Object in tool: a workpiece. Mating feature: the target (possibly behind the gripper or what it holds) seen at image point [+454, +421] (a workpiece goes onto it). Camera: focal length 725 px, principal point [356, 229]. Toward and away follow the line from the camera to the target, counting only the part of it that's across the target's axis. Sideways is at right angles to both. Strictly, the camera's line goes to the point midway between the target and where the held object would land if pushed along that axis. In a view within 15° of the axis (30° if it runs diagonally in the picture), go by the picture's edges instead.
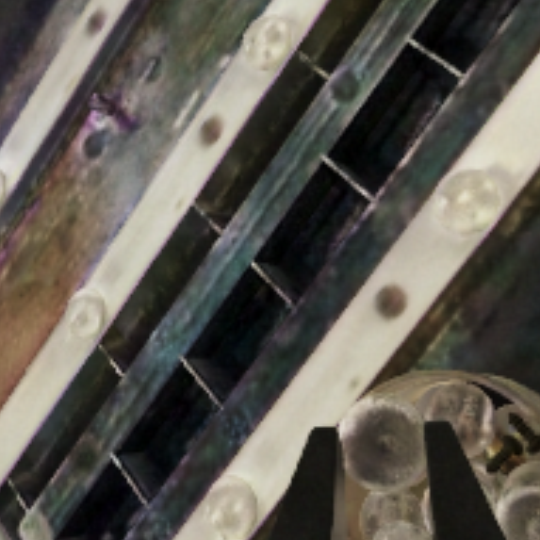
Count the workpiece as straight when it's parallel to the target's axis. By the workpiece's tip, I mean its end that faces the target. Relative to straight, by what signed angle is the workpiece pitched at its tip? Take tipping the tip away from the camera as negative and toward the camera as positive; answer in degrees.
-23.7°
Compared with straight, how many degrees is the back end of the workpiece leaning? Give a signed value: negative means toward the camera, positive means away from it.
-23.7°
